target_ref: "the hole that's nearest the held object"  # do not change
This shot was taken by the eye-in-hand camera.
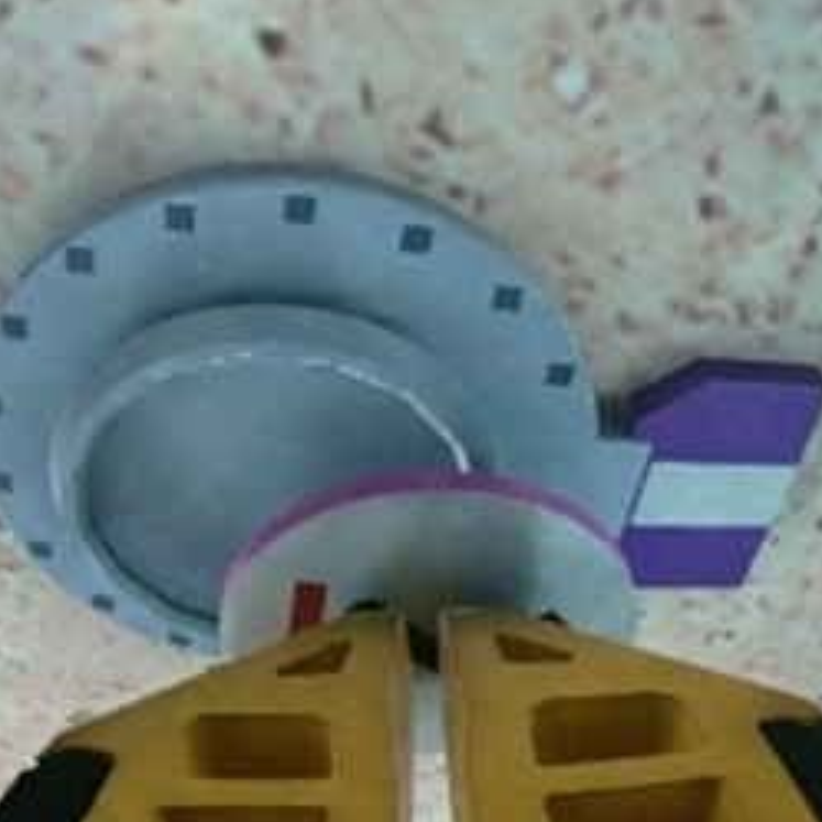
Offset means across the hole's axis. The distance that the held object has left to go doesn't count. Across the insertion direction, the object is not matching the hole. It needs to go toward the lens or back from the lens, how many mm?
Toward the lens, 0.8 mm.

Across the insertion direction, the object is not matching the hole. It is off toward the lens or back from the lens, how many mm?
Back from the lens, 0.8 mm.
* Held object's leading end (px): [428, 619]
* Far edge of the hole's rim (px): [283, 644]
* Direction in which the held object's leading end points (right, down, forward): [-0.04, -0.49, 0.87]
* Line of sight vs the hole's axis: 45°
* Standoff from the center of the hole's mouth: 13.1 mm
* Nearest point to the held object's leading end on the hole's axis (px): [267, 614]
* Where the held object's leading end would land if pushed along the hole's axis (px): [420, 525]
